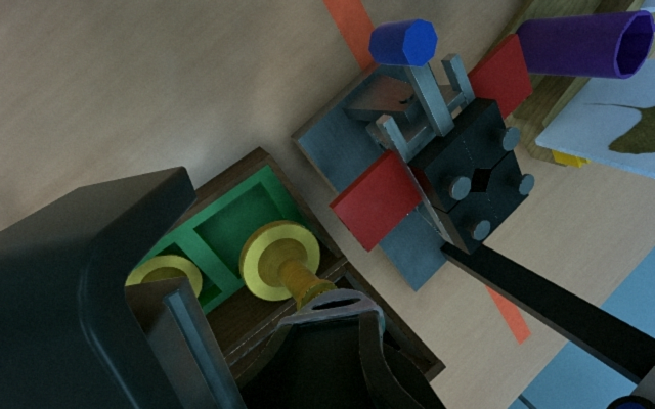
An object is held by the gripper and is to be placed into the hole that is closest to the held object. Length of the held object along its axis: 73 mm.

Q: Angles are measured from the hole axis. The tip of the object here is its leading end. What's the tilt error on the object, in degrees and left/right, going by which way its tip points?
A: 2° left
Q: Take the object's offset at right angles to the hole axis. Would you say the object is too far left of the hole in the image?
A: No
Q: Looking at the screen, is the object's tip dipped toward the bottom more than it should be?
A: Yes
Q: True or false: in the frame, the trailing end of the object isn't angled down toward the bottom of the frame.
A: True
